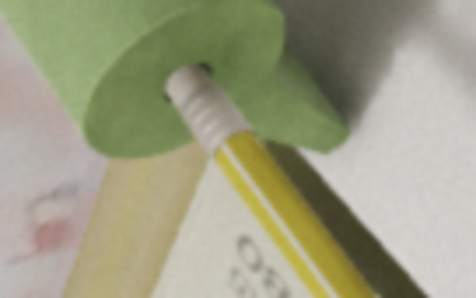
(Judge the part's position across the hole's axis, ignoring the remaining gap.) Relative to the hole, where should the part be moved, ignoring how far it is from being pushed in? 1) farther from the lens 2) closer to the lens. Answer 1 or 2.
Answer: 1
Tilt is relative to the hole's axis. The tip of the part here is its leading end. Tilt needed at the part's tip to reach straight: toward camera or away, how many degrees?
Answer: Toward, 6°
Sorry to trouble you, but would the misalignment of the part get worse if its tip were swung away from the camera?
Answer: Yes
